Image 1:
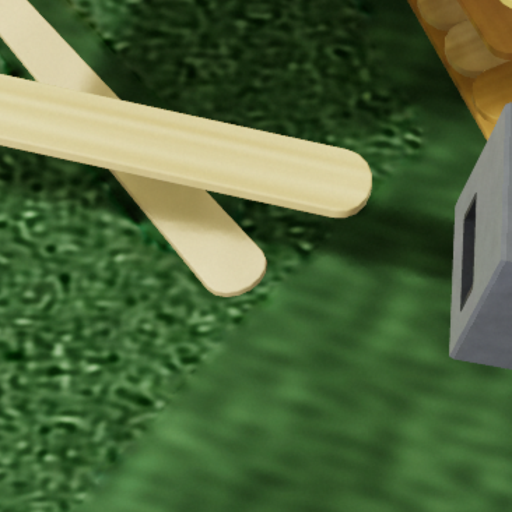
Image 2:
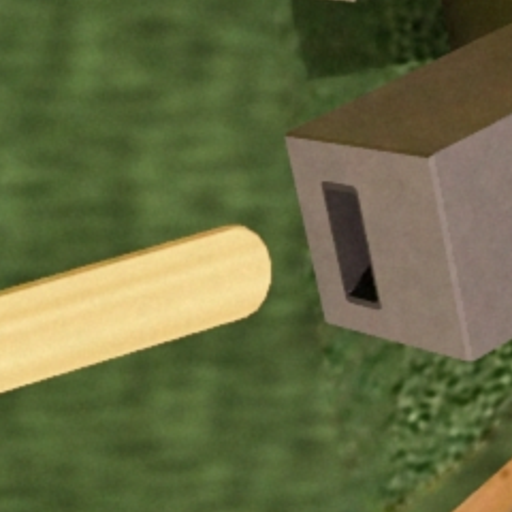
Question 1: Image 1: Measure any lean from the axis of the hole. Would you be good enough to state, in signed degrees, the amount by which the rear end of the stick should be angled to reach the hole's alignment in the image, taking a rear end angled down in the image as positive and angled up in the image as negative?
+2°
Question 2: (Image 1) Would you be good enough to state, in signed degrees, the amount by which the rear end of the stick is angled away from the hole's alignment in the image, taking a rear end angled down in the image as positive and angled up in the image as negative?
-2°
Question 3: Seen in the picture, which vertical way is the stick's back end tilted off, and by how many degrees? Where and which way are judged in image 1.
Up, 2°
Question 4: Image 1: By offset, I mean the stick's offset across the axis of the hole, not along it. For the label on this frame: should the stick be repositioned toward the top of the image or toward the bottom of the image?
Bottom
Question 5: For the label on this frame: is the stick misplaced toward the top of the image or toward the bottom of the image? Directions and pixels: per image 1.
Top
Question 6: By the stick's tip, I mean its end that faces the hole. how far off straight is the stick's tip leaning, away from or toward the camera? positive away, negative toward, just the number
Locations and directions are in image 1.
-10°
